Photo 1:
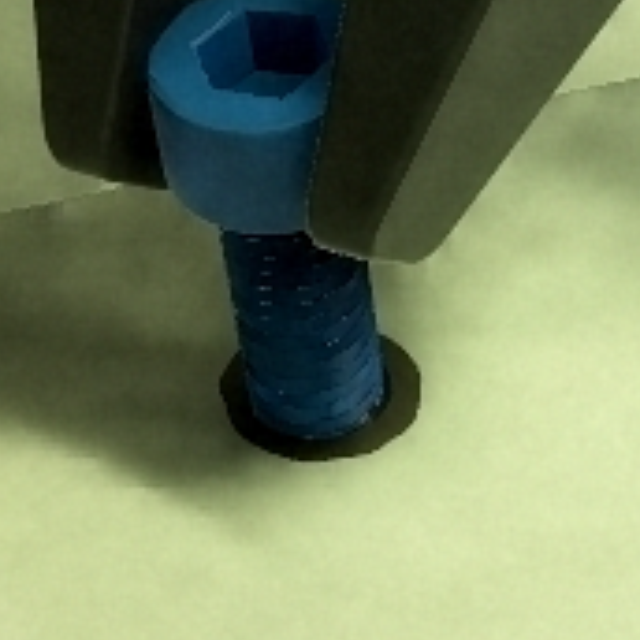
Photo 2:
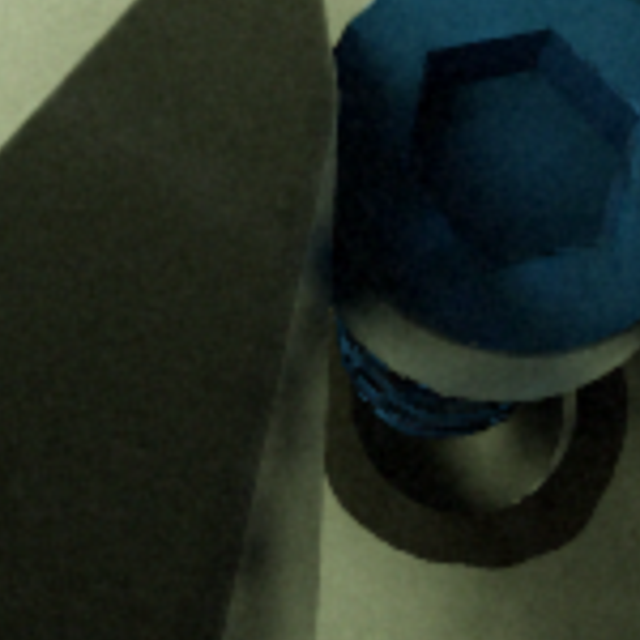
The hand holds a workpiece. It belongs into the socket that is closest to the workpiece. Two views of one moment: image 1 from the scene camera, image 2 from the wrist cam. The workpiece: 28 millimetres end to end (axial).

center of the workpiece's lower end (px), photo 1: (317, 393)
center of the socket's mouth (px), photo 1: (322, 387)
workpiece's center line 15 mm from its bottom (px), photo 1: (290, 221)
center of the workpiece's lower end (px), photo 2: (440, 329)
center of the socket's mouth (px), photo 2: (463, 396)
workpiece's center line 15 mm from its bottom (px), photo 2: (478, 241)
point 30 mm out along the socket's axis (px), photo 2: (494, 353)
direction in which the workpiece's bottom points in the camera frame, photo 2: [0.00, 0.41, 0.91]
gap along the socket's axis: 2.0 mm
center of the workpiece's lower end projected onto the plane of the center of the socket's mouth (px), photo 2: (439, 332)
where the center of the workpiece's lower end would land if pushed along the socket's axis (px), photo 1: (317, 416)

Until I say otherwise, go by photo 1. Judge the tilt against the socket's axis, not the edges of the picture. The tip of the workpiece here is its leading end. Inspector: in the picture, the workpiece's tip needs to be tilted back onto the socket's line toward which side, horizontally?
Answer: Left

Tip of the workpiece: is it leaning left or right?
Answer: Right.

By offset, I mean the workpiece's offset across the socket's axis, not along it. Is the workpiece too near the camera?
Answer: Yes

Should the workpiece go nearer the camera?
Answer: No

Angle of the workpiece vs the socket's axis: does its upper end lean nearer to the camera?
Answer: yes

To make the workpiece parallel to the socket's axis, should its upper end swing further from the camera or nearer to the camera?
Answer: further
